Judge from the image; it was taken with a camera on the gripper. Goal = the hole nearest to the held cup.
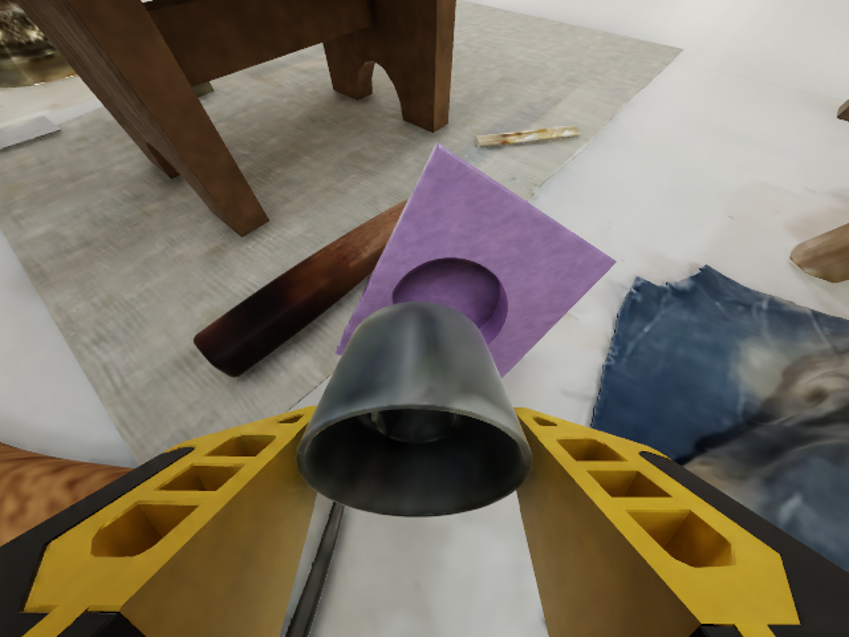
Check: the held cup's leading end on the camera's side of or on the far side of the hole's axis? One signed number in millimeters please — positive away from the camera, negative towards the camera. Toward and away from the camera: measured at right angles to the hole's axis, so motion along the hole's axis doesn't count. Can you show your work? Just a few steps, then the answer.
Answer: Leading end at (417, 355), hole at (447, 314)
Gap along the axis ≈ 34.3 mm
Pushed straight in, it lands at (419, 308)
Its miss has a component of 6.8 px towards the camera
Scale that way ≈ 1.74 px/mm
Offset = 6.8 / 1.74 = 3.9 mm
So: -3.9
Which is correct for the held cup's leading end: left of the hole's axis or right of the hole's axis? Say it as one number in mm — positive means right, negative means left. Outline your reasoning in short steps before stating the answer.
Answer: Leading end at (417, 355), hole at (447, 314)
Gap along the axis ≈ 34.3 mm
Pushed straight in, it lands at (419, 308)
Its miss has a component of 28.1 px left
Scale that way ≈ 2.05 px/mm
Offset = 28.1 / 2.05 = 13.7 mm
So: -13.7
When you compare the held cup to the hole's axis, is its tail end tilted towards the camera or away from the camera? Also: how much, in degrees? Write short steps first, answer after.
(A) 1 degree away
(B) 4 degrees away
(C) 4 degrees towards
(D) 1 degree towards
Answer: If it were straight, the held cup would be seen about 41° from end-on
It's seen about 45° from end-on
Its tail end leans 45 - 41 = 4° away from the camera, so its leading end points towards the camera
So: B
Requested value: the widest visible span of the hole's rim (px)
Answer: 119 px
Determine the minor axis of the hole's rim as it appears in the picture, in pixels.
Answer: 100 px
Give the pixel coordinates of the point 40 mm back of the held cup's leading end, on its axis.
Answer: (414, 461)
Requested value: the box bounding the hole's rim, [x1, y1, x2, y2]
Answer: [388, 257, 507, 358]
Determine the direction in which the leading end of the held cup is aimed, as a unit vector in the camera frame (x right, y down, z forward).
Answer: [0.00, -0.60, 0.80]
